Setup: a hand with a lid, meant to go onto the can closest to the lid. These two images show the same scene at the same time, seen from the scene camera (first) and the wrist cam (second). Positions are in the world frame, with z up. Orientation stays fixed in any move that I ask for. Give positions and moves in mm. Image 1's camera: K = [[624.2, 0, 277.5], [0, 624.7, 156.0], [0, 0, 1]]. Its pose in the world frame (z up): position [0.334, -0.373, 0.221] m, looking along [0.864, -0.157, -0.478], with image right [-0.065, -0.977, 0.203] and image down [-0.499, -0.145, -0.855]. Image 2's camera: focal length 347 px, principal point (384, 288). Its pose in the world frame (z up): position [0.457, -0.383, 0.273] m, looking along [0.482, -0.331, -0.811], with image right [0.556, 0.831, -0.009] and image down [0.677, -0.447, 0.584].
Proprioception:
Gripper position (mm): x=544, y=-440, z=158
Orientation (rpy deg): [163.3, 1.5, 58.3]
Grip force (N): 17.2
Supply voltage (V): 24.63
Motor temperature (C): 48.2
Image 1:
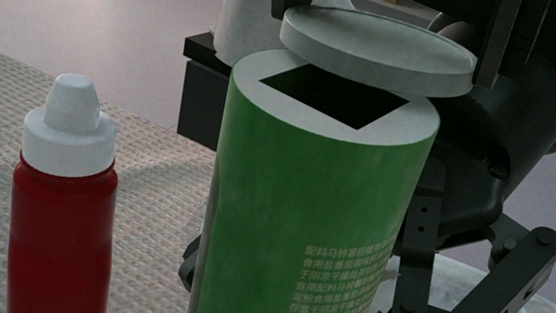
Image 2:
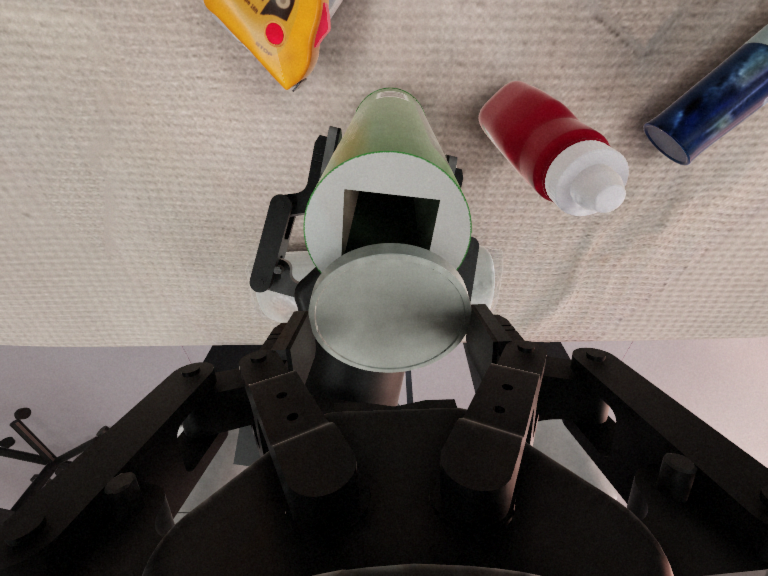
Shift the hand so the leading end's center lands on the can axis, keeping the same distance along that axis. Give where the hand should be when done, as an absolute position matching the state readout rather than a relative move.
x=515, y=-422, z=158
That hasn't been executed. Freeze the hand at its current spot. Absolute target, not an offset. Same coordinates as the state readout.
x=544, y=-440, z=158
